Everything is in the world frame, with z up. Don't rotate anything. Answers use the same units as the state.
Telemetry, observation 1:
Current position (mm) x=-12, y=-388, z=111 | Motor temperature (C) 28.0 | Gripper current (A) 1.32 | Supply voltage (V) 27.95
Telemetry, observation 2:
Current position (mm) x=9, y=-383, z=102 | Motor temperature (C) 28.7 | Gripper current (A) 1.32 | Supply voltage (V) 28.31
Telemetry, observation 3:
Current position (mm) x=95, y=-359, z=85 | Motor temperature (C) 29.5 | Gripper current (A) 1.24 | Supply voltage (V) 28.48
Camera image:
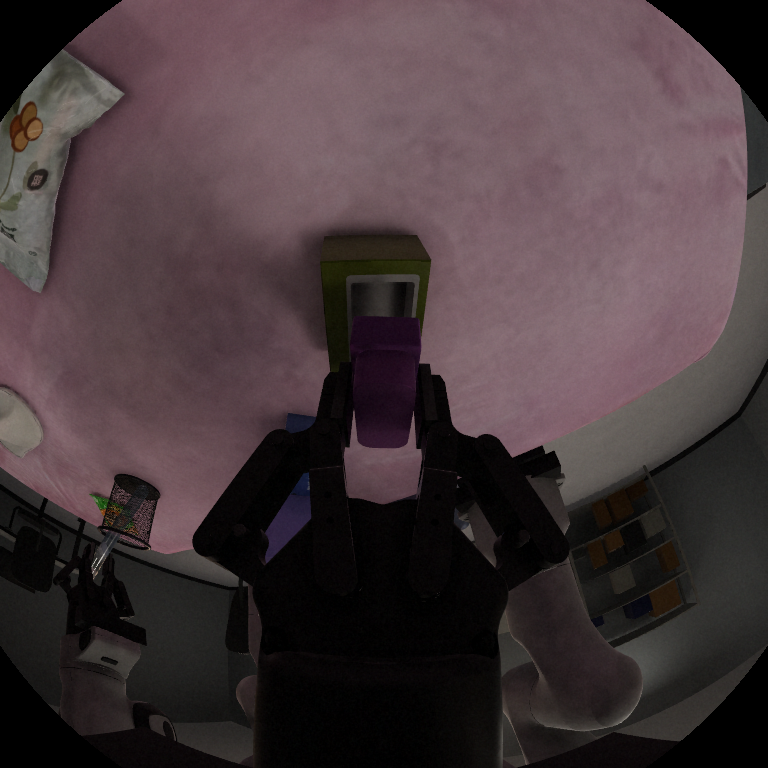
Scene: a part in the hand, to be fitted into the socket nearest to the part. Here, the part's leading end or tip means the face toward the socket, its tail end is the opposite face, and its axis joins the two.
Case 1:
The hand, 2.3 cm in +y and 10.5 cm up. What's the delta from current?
x=0, y=23, z=105
